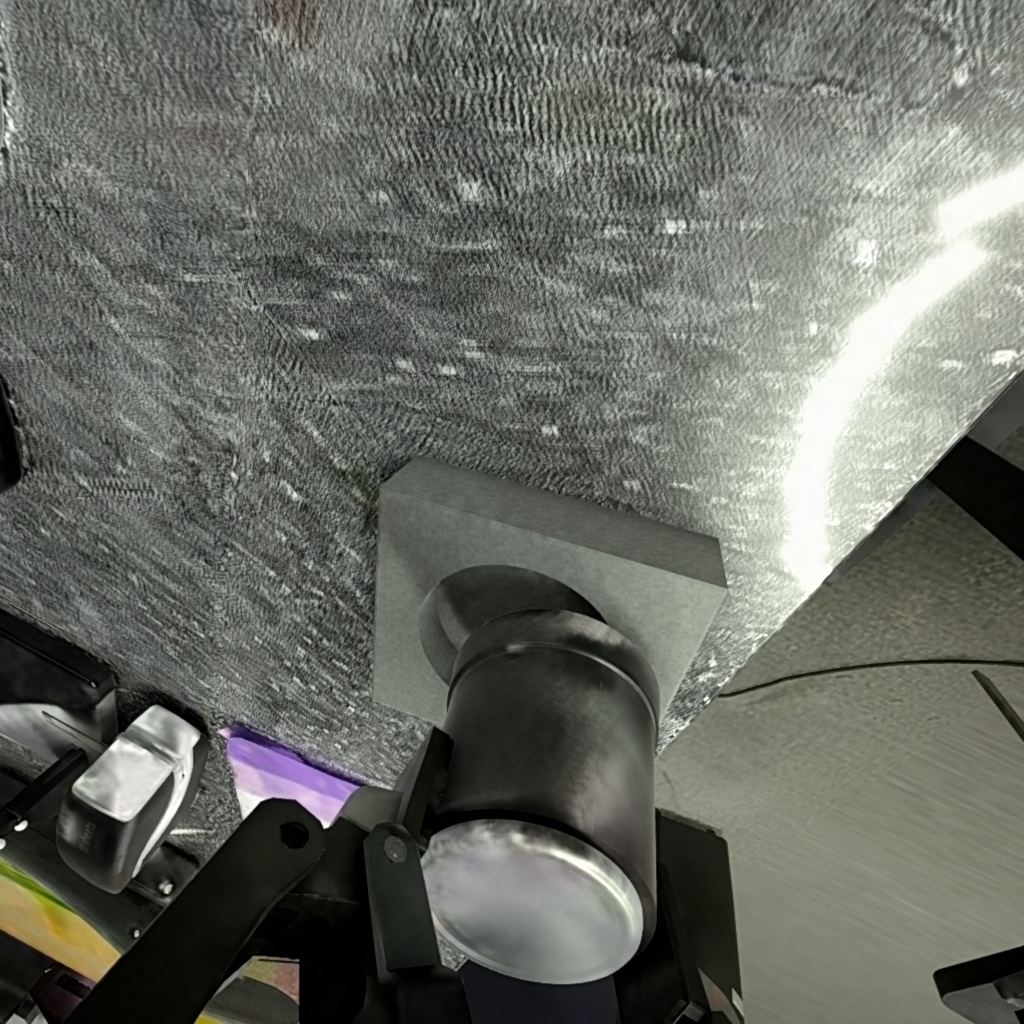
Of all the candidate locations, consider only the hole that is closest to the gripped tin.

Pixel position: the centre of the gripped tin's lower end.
(553, 693)
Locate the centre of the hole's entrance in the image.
(514, 650)
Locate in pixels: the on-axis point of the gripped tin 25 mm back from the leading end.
(544, 749)
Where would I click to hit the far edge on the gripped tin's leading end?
(530, 762)
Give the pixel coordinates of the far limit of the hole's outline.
(496, 716)
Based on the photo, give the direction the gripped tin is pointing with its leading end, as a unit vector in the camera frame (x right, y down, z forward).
[0.19, -0.38, 0.90]
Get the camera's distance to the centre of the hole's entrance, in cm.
19.7 cm
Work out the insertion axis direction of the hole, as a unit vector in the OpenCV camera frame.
[0.26, -0.45, 0.85]
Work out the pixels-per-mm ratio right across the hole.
2.6
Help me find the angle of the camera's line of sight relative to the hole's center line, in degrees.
46°
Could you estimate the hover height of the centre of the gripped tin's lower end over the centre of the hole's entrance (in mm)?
10.0 mm
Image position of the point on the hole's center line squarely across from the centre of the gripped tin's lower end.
(507, 669)
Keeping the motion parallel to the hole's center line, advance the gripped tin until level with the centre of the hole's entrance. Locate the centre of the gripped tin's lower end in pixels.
(557, 673)
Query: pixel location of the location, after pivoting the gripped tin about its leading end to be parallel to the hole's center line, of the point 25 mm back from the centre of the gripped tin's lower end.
(538, 753)
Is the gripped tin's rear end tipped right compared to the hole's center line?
Yes
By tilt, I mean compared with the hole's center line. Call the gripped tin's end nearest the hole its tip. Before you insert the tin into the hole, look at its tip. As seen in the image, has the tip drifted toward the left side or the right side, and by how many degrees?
The left side, 3 degrees
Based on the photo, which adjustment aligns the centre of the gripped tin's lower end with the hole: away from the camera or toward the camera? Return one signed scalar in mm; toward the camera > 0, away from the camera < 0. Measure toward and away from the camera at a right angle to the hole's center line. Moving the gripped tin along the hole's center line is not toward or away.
3.7
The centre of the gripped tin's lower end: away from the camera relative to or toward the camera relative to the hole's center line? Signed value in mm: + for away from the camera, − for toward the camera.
3.7
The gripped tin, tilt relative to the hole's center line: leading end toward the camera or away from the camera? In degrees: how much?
Away, 6°
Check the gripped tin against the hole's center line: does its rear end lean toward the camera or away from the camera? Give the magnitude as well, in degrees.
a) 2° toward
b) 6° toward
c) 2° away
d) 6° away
b
